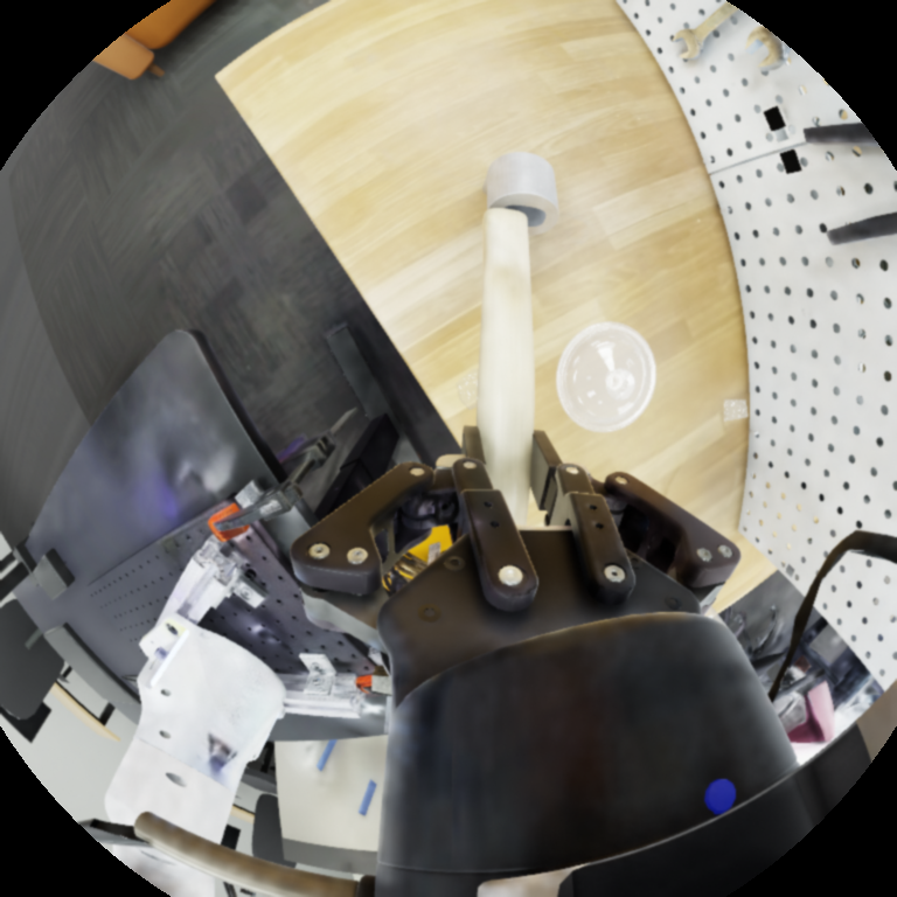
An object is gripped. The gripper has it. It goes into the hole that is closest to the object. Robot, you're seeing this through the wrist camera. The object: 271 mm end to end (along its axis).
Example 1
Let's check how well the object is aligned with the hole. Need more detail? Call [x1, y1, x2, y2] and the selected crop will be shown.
[360, 120, 590, 350]
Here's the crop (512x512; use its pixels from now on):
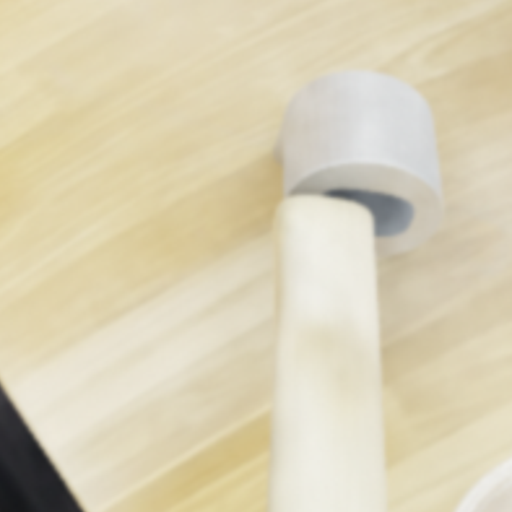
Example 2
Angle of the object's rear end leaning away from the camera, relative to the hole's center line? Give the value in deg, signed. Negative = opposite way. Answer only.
-5
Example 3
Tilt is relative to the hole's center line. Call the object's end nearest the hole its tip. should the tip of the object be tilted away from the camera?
no
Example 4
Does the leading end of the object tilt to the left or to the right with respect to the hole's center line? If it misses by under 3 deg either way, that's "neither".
neither
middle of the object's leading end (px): (322, 217)
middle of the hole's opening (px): (363, 213)
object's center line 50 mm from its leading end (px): (325, 355)
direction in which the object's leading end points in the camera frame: [0.06, -0.99, 0.15]
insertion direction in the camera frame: [0.06, -1.00, 0.06]
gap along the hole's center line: 2.2 mm
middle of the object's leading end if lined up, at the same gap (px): (363, 219)
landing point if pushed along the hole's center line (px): (322, 212)
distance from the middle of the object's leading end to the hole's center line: 11.5 mm
